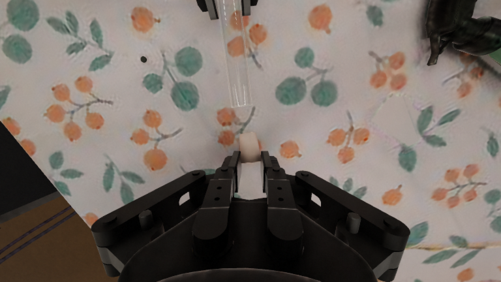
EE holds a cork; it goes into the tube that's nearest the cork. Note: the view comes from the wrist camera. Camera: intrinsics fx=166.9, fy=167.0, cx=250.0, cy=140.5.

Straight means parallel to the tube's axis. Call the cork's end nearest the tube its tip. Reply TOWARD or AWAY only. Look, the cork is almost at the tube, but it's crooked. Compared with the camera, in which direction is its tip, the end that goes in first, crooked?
AWAY
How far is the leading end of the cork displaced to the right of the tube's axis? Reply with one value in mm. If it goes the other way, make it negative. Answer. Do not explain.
3
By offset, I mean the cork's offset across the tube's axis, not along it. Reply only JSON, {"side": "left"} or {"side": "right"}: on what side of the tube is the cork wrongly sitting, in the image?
{"side": "right"}
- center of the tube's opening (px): (241, 106)
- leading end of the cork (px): (247, 133)
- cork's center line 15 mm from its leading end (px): (249, 149)
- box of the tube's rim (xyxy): [232, 105, 251, 107]
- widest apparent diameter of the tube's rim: 19 px
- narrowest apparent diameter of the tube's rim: 0 px
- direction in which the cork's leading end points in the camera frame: [-0.12, -0.98, 0.14]
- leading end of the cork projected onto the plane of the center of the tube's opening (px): (244, 106)
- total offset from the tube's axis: 3 mm
